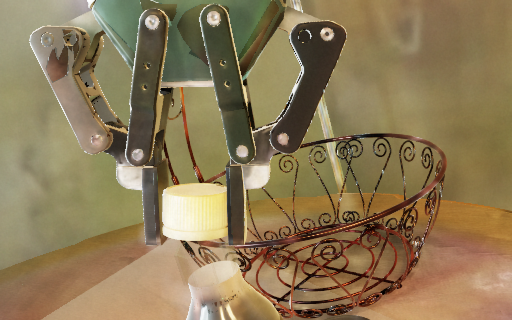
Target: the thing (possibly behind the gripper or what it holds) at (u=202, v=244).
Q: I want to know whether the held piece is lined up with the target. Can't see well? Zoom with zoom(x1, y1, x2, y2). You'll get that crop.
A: zoom(130, 170, 250, 290)
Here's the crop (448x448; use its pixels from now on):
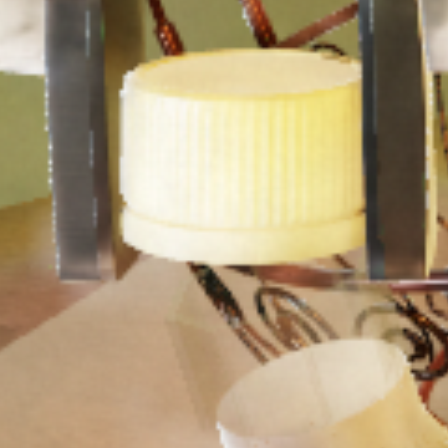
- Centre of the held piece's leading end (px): (252, 226)
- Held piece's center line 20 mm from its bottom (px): (251, 71)
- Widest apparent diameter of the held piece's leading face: 261 px
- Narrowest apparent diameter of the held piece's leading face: 71 px
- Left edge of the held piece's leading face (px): (118, 232)
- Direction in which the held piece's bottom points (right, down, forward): [-0.01, 0.99, 0.14]
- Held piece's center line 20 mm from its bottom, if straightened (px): (206, 82)
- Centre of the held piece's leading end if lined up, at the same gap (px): (256, 235)
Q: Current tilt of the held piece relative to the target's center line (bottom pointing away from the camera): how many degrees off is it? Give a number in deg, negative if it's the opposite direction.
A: -3.6
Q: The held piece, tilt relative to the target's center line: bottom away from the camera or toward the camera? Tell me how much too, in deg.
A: Toward, 3.6 degrees
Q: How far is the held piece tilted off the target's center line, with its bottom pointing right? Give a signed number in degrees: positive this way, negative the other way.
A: -16.7
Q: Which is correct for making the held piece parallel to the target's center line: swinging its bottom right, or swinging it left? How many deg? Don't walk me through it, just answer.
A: Right, 16.7 degrees
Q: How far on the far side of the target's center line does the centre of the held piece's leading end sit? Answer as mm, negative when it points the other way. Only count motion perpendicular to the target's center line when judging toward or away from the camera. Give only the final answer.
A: 3.5
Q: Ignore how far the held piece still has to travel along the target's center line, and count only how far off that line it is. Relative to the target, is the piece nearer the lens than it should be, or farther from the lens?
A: Farther
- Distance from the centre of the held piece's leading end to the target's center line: 3.5 mm
